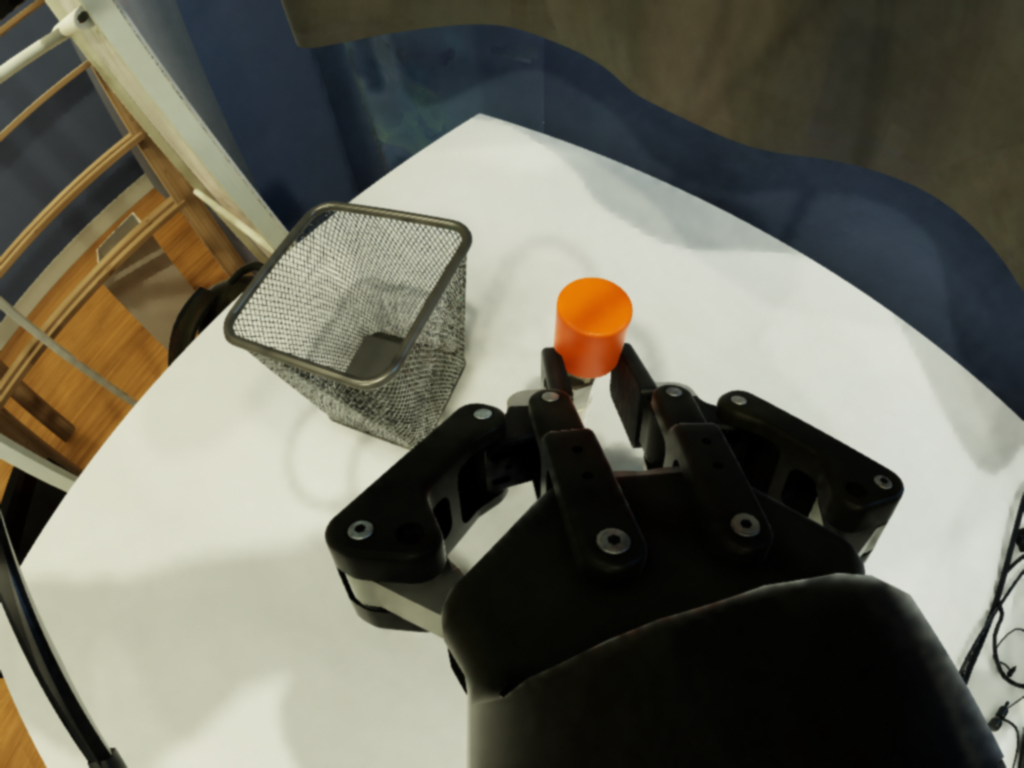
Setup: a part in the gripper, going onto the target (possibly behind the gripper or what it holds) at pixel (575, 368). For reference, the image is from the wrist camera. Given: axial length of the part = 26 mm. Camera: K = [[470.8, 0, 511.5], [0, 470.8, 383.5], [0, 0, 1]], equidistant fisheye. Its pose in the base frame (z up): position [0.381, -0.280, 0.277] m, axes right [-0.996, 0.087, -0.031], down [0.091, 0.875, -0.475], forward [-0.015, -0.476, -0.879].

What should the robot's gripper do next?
Move the part 3 mm to the left and 2 mm further from the camera. Then push it straight on.
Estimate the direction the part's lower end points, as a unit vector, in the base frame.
[0.00, 0.02, -1.00]
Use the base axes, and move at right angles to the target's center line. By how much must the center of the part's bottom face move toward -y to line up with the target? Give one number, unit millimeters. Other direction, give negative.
3
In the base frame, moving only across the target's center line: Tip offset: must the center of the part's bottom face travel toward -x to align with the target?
no
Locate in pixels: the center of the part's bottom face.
x=586, y=350
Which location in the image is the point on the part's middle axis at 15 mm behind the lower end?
x=591, y=325
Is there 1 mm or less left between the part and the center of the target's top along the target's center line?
no
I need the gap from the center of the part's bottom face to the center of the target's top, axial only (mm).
18 mm
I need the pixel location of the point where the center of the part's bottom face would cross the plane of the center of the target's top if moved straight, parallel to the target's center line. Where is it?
x=582, y=375
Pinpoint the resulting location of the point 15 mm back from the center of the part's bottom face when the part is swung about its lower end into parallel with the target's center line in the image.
x=591, y=326
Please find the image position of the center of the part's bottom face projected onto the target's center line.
x=579, y=343
